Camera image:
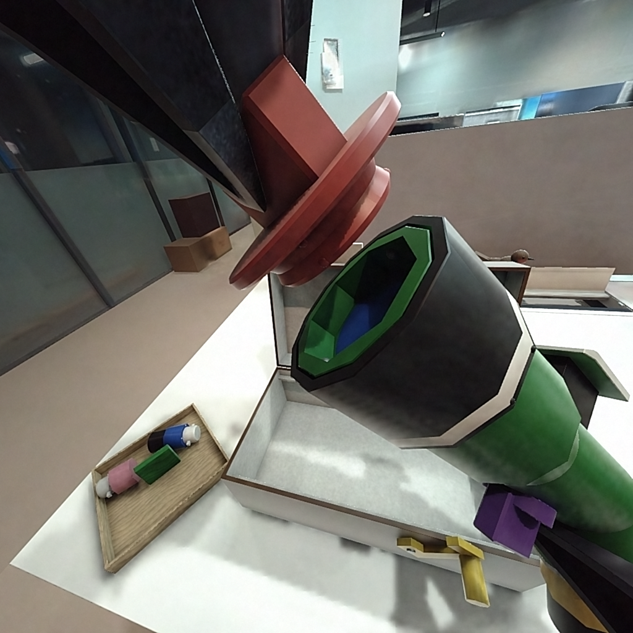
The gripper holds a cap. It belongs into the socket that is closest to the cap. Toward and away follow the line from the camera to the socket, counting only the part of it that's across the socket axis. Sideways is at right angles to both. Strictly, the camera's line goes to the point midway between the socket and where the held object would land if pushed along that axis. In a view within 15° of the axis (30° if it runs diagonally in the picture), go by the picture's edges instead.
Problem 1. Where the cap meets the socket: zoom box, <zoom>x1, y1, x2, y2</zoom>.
<zoom>170, 130, 480, 440</zoom>
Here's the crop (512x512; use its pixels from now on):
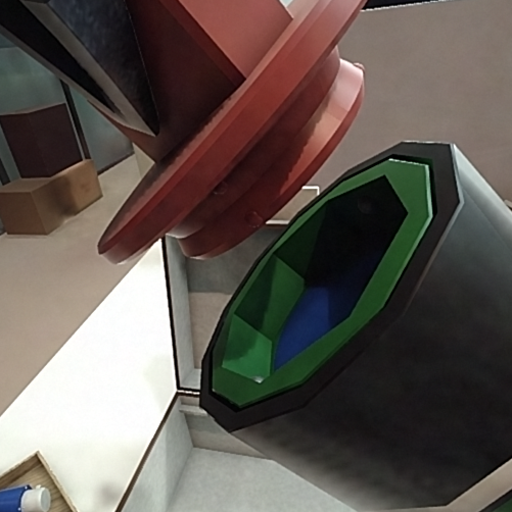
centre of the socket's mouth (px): (299, 275)
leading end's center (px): (267, 171)
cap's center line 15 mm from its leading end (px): (203, 104)
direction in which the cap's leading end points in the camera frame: [0.71, 0.57, 0.41]
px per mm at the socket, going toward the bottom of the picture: 5.5
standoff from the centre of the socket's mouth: 16 mm
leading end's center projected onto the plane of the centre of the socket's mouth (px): (330, 229)

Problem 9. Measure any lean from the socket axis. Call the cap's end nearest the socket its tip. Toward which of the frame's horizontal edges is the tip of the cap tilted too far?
Toward the bottom edge

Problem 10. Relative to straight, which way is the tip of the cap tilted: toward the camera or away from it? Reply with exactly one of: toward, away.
away

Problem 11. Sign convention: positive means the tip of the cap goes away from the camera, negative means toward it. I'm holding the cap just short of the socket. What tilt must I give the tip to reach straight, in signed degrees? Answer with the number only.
-6

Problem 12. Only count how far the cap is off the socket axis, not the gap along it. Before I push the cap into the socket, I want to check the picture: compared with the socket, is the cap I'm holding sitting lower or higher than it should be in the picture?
higher

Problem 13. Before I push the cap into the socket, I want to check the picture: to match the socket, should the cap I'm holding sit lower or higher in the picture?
lower
